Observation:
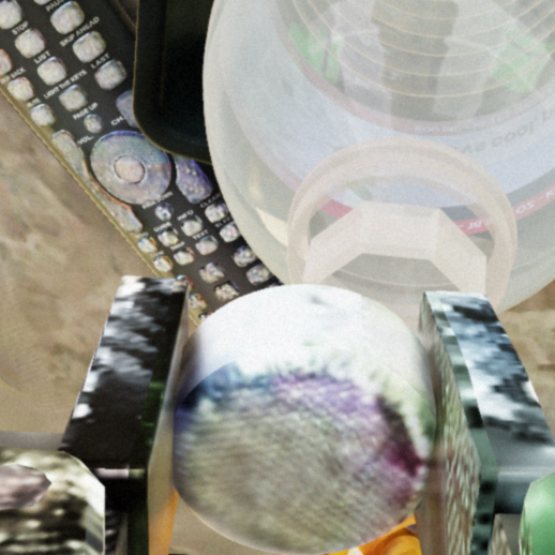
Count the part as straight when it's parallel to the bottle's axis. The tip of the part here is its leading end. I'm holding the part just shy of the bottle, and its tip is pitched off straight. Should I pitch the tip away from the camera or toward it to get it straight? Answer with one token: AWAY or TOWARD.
TOWARD
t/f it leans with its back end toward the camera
true
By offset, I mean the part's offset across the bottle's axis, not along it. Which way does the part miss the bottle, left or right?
left
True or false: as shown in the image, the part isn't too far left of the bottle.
False
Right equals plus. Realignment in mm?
7.7 mm
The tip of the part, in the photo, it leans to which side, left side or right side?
left
